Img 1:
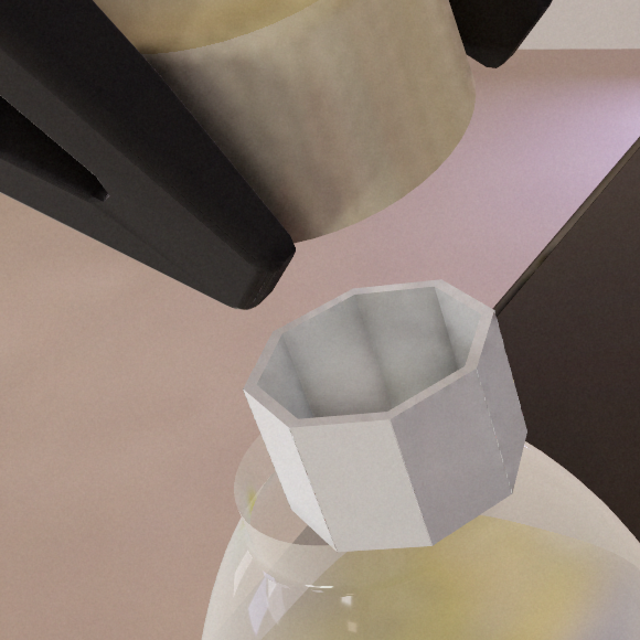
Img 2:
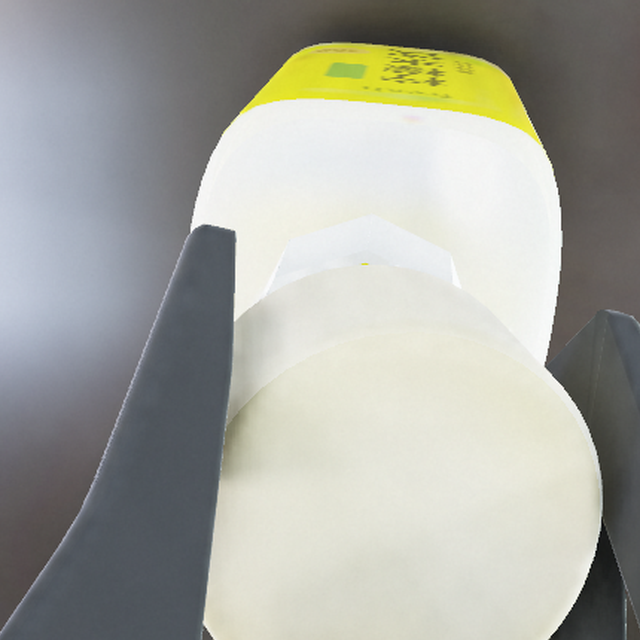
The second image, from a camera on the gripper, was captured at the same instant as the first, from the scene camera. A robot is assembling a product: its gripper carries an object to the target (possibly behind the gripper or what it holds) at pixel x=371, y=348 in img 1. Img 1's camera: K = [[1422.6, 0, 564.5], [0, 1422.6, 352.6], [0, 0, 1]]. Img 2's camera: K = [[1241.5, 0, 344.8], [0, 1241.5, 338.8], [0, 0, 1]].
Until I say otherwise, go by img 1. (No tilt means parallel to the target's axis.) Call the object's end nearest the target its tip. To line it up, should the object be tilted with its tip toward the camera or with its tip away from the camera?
Tilt it 10° with its tip toward the camera.
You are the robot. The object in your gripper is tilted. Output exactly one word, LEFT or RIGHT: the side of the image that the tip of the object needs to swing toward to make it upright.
LEFT
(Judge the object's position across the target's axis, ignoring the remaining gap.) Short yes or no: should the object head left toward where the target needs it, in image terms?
Yes
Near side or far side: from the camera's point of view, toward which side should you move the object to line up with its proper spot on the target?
Far side
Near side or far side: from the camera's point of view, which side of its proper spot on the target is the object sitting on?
Near side
